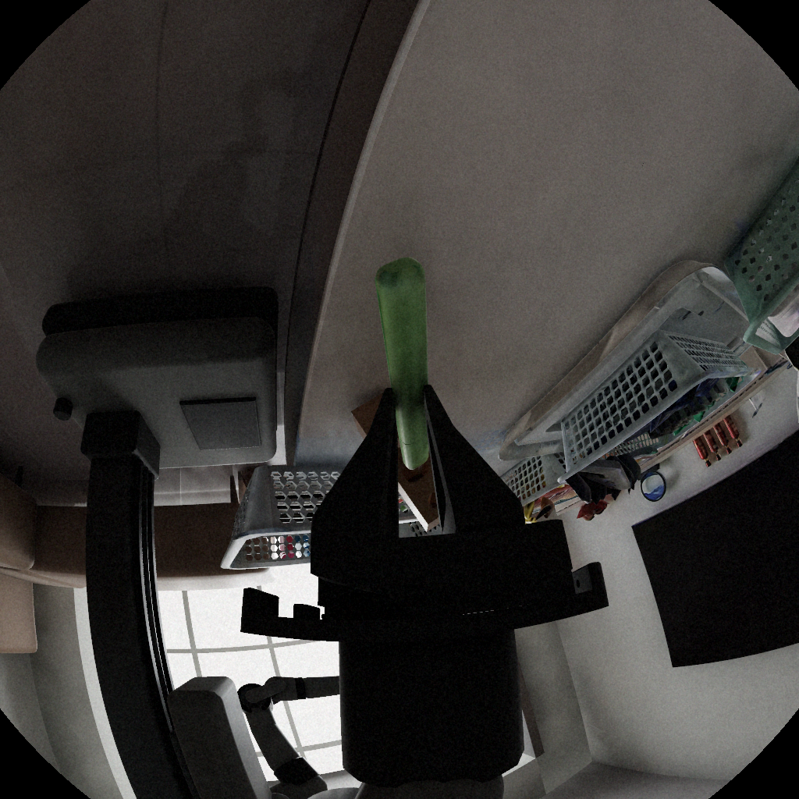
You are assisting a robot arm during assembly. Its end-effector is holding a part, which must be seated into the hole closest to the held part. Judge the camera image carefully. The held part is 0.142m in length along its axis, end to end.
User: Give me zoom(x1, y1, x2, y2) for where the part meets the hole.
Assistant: zoom(350, 390, 450, 490)
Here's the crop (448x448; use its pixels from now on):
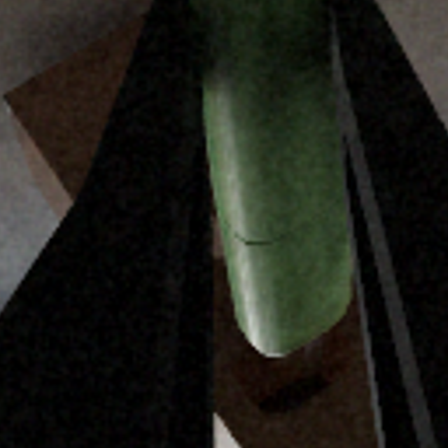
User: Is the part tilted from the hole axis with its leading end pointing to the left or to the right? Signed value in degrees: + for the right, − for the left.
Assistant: 1
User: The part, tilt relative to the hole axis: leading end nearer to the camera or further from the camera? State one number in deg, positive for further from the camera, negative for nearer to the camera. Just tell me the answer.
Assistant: -5
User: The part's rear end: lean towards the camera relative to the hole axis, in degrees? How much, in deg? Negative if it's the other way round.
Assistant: -5
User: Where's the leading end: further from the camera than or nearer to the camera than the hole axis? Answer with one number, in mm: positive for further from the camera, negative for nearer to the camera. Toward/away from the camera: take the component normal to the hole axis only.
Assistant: 0.0
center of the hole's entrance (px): (294,362)
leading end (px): (294,320)
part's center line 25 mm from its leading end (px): (288,238)
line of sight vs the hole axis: 18°
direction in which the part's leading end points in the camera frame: [0.07, 0.57, 0.82]
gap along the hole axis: 19.7 mm
